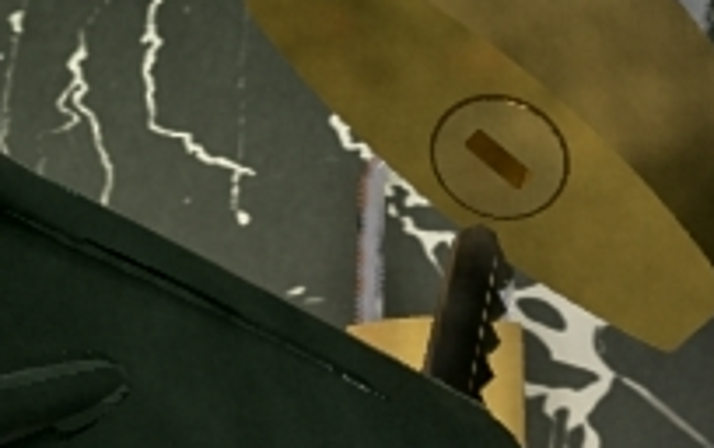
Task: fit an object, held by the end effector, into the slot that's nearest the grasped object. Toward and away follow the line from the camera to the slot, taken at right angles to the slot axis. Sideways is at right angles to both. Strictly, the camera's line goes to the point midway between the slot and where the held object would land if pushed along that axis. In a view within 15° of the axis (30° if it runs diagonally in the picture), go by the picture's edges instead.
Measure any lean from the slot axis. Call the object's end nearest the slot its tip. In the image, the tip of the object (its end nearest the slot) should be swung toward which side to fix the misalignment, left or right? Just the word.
right
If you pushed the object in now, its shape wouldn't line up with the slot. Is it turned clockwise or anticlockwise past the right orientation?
It's turned anticlockwise past it.
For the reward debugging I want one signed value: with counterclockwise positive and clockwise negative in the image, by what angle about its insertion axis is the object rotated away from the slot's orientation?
10°
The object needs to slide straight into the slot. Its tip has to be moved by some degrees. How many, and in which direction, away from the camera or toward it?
11 degrees, away from the camera.
